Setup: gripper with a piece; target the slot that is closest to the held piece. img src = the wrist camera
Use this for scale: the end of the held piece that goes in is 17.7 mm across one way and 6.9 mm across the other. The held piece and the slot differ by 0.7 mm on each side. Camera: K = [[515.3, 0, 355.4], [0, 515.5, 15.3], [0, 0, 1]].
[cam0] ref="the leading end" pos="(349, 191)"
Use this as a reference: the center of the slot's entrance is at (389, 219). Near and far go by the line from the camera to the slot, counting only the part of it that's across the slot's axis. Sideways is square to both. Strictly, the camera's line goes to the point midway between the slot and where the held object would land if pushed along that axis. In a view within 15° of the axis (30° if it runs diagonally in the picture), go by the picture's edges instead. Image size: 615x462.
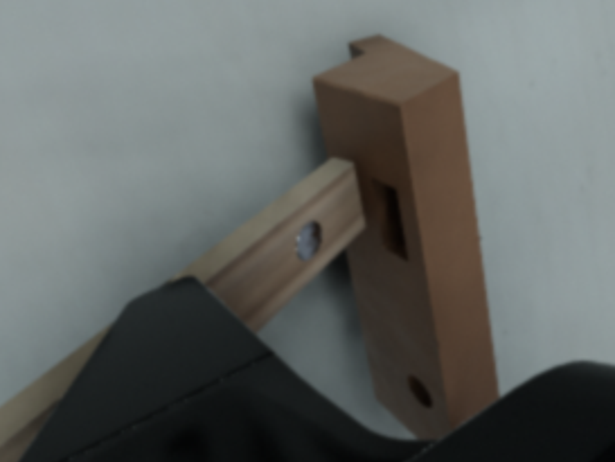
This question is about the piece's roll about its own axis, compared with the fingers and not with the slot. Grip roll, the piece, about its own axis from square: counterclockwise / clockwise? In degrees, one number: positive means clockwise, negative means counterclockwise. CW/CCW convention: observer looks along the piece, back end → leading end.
-3
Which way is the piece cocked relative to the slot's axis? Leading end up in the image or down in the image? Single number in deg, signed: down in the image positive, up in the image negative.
-7
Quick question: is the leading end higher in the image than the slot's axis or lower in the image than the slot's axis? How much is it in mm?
10.3 mm higher
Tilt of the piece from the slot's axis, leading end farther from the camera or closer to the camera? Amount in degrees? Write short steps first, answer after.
If it were straight, the piece would be seen about 62° from end-on
It's seen about 53° from end-on
Its back end leans 62 - 53 = 9° closer to the camera, so its leading end points farther from the camera
=> 9 degrees farther
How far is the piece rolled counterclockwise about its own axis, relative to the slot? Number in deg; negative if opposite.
1
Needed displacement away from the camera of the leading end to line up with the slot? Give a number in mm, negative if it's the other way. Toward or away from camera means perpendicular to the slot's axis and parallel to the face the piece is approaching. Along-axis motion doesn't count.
-6.7
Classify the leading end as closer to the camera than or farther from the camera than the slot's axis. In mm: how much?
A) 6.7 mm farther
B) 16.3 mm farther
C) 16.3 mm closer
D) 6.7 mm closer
A
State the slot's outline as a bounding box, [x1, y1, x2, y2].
[371, 177, 408, 262]
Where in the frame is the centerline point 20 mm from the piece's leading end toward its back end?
(291, 241)
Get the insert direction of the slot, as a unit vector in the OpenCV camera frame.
[0.74, -0.28, 0.61]
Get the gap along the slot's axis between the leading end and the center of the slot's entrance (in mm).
1.5
